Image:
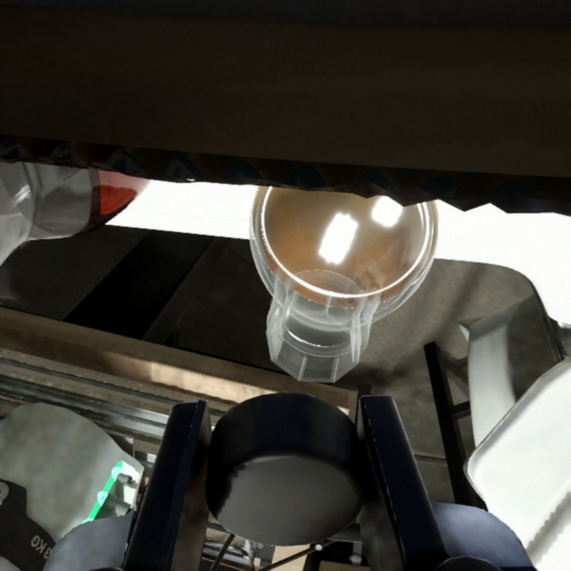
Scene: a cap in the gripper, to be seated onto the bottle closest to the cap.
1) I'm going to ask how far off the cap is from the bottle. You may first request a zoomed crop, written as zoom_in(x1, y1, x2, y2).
zoom_in(100, 221, 450, 571)
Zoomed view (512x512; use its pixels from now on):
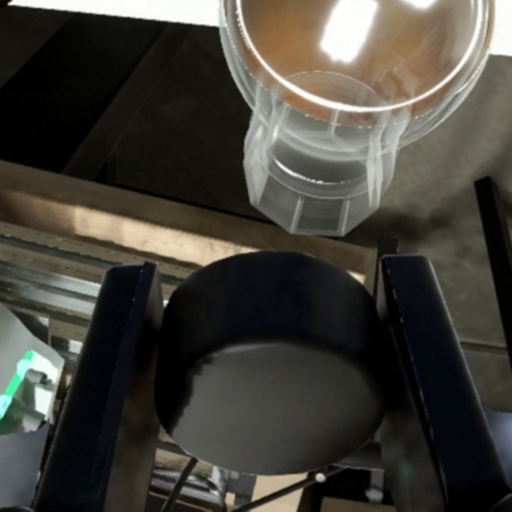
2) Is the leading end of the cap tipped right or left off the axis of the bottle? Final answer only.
left
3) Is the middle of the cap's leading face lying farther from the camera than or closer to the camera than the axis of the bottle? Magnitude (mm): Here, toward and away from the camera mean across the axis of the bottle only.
0 mm
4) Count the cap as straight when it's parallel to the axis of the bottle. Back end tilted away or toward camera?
toward
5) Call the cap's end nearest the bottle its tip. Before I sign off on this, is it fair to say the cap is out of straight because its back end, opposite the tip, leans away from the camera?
No
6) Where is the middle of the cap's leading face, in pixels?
(271, 328)
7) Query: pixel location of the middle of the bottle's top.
(309, 185)
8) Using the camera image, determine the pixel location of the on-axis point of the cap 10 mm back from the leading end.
(271, 391)
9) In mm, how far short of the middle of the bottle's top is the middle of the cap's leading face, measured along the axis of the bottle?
32 mm
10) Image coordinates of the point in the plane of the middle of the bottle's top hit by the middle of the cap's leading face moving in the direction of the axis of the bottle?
(307, 183)
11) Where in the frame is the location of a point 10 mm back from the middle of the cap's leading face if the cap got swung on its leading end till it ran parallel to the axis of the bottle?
(255, 390)
